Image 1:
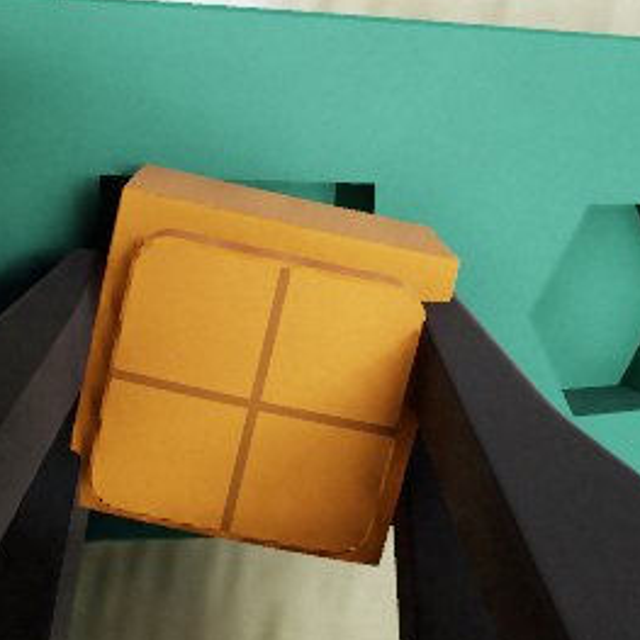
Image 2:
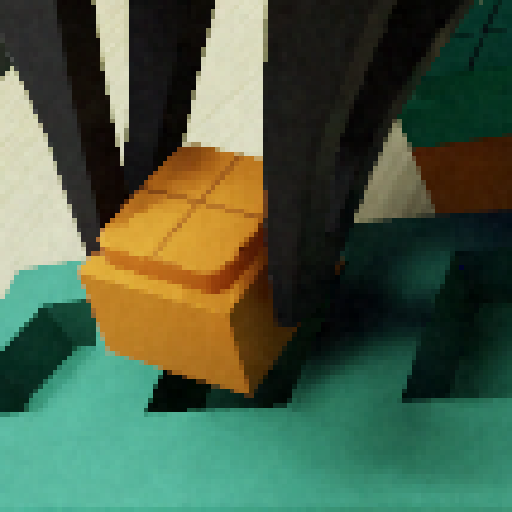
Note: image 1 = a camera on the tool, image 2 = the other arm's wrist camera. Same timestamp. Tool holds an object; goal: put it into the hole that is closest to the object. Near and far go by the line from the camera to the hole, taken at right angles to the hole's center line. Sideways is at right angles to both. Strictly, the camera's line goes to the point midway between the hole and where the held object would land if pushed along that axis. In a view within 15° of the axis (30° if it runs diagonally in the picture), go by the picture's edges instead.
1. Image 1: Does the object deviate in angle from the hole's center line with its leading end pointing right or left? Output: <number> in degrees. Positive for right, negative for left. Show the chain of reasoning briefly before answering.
Leading end at (255, 336)
20 mm back along its center line: (254, 391)
If it were straight, that would be at (312, 378)
The difference has a component of 55.8 px left
At about 10.41 px/mm, that's 55.8 / 10.41 = 5.4 mm
Its back end leans asin(5.4 / 20) = 16° that way, so its leading end points right
So: 16

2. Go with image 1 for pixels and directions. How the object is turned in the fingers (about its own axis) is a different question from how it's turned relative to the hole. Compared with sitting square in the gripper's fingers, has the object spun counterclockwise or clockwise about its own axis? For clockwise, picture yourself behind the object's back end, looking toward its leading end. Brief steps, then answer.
Across its leading end, its midline runs from (114, 303) to (396, 364)
Square in the fingers, that would run from (111, 326) to (400, 342)
So it's rolled about 10° clockwise
So: Clockwise

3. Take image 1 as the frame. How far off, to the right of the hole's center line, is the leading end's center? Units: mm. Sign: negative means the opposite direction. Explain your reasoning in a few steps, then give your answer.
Leading end at (255, 336), hole at (235, 321)
Gap along the axis ≈ 7.5 mm
Pushed straight in, it lands at (238, 322)
Its miss has a component of 2.9 px right
Scale that way ≈ 8.43 px/mm
Offset = 2.9 / 8.43 = 0.3 mm
So: 0.3

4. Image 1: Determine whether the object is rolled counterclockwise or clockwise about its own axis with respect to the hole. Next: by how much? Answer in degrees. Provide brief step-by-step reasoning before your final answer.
Across its leading end, its midline runs from (114, 303) to (396, 364)
Matched to the hole, that would run from (111, 326) to (400, 342)
So it's rolled about 10° clockwise
So: 10° clockwise

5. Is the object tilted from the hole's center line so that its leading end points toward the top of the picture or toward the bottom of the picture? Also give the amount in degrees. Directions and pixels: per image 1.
3° up

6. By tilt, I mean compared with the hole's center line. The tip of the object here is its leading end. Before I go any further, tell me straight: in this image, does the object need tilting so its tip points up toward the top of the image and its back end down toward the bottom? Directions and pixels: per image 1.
No
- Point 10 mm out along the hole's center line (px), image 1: (258, 339)
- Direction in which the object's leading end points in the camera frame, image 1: [-0.03, 0.00, 1.00]
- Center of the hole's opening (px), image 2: (244, 335)
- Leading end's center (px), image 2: (224, 306)
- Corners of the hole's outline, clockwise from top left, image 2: (208, 274), (349, 259), (288, 406), (142, 414)
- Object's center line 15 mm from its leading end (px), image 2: (208, 243)
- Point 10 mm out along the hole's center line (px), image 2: (219, 297)
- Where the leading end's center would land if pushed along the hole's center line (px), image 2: (243, 334)

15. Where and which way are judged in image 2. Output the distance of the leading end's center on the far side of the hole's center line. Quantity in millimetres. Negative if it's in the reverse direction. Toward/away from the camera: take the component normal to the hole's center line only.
0.4

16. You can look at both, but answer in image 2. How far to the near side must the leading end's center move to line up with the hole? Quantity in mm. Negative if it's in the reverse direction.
0.4
